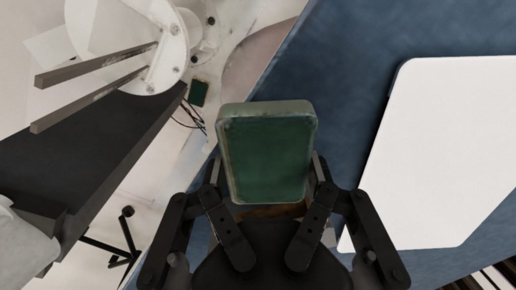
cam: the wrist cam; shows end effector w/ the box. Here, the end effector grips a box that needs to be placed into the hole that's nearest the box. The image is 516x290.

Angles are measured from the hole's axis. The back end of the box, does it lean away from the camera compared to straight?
No
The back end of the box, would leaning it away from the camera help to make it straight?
Yes
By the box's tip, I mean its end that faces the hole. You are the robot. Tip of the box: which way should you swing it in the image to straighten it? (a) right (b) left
a
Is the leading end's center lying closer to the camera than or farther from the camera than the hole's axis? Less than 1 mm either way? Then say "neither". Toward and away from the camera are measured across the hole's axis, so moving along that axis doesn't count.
farther
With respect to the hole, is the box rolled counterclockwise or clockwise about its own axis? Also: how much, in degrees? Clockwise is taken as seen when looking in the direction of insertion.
clockwise, 4°
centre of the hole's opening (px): (272, 214)
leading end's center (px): (267, 196)
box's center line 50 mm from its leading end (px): (266, 164)
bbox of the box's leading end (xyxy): [236, 187, 299, 205]
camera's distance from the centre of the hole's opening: 23.2 cm
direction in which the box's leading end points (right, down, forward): [0.04, 0.75, 0.66]
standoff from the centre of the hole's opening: 19.2 mm
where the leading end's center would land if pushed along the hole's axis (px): (271, 207)
